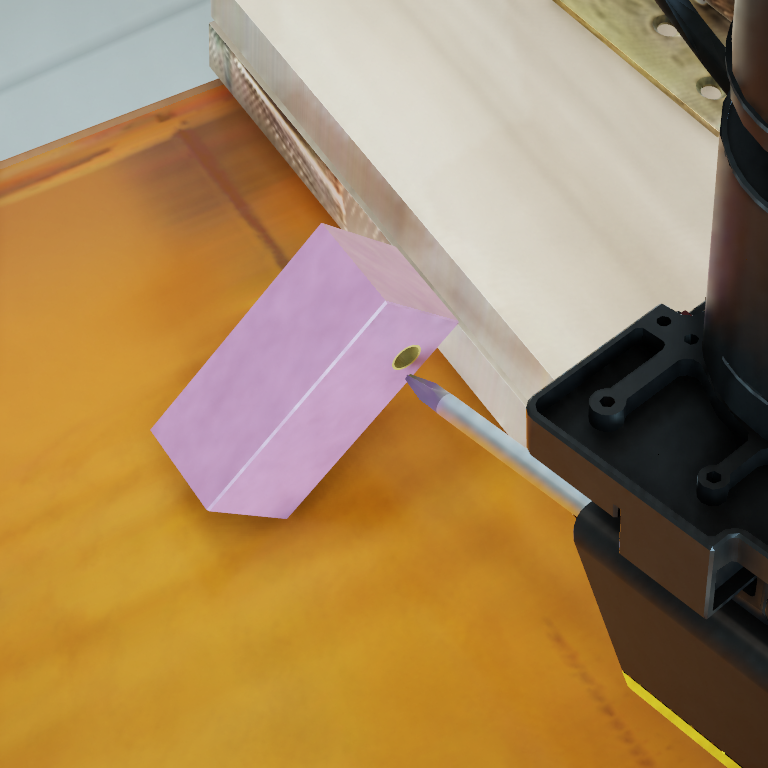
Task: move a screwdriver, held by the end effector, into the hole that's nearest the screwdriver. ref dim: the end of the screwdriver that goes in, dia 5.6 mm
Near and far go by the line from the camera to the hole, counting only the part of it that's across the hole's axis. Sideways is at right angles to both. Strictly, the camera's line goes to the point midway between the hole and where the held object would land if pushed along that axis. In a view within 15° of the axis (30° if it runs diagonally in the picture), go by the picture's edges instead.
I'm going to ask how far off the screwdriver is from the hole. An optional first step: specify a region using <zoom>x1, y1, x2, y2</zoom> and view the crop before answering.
<zoom>350, 330, 510, 490</zoom>
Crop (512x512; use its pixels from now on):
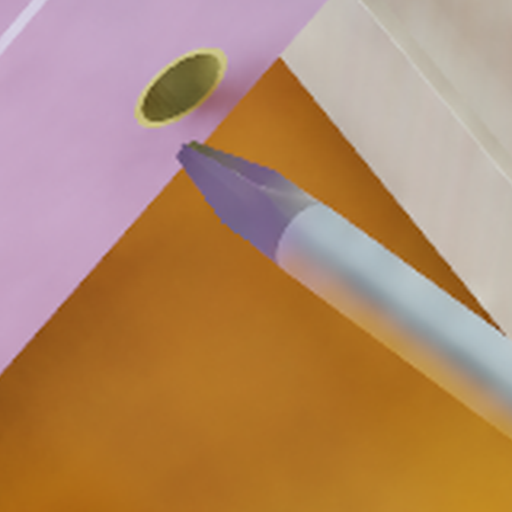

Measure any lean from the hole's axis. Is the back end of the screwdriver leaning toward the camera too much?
Yes

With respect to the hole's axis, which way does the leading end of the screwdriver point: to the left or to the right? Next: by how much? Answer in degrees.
12 deg left

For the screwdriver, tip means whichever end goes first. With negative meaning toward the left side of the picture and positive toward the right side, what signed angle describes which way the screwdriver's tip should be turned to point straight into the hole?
+12°

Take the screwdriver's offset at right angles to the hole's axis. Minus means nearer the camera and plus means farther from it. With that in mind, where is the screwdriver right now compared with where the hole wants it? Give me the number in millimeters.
+0.9 mm

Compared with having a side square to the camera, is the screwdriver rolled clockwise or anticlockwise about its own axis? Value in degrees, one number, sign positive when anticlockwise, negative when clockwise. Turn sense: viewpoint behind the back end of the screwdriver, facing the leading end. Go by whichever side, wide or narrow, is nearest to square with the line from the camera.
28
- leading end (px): (184, 148)
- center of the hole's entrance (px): (180, 87)
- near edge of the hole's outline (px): (166, 70)
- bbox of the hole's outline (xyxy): [141, 53, 219, 121]
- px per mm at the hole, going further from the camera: 6.4
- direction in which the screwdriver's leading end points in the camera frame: [-0.66, -0.50, 0.56]
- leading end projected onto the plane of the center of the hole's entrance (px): (156, 114)
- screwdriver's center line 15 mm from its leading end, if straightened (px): (299, 291)
